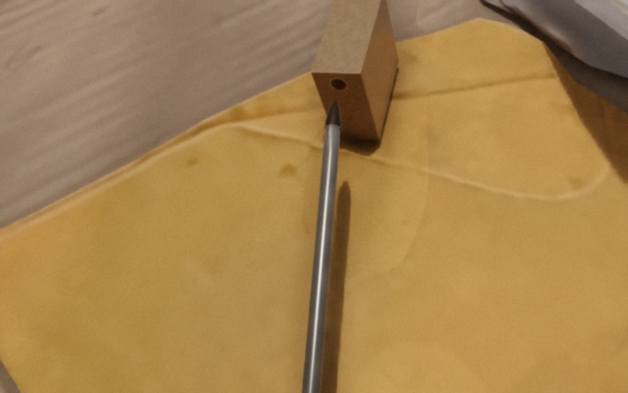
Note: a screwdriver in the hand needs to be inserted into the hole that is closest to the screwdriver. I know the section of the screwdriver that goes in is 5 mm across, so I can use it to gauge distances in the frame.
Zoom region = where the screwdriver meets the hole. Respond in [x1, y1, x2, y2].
[260, 40, 420, 200]
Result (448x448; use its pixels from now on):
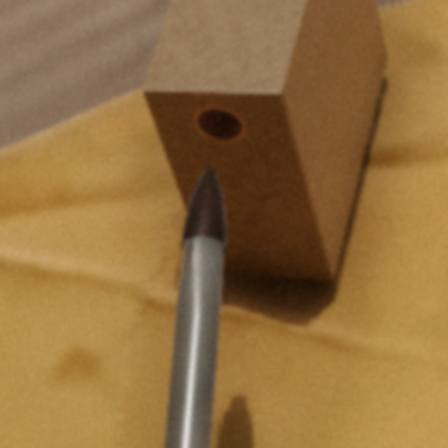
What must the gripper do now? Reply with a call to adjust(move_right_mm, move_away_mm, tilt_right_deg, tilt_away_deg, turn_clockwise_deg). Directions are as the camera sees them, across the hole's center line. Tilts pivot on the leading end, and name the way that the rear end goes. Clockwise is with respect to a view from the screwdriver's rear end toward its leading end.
adjust(-0.4, 7.0, -10, -4, 0)
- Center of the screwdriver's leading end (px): [209, 171]
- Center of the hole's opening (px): [219, 124]
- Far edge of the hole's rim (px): [215, 138]
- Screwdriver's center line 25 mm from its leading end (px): [193, 366]
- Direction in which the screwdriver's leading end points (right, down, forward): [0.08, -0.91, 0.40]
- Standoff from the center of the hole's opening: 12.2 mm
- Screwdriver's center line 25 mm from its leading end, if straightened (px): [157, 351]
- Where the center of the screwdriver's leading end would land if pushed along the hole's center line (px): [233, 90]
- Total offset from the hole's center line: 7.0 mm
